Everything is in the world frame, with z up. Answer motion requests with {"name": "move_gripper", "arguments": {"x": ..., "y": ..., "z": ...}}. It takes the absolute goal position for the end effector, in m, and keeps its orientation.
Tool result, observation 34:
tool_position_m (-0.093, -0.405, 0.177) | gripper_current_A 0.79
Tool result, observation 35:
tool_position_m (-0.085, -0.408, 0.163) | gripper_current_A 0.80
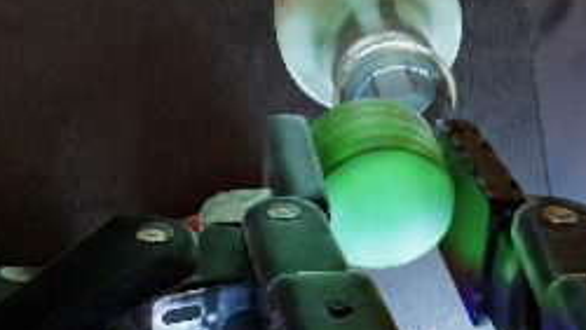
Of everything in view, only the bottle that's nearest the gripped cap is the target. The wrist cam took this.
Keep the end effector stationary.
{"name": "move_gripper", "arguments": {"x": -0.085, "y": -0.408, "z": 0.163}}
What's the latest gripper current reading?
0.80 A
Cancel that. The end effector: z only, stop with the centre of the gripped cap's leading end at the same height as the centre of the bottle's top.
{"name": "move_gripper", "arguments": {"x": -0.085, "y": -0.408, "z": 0.159}}
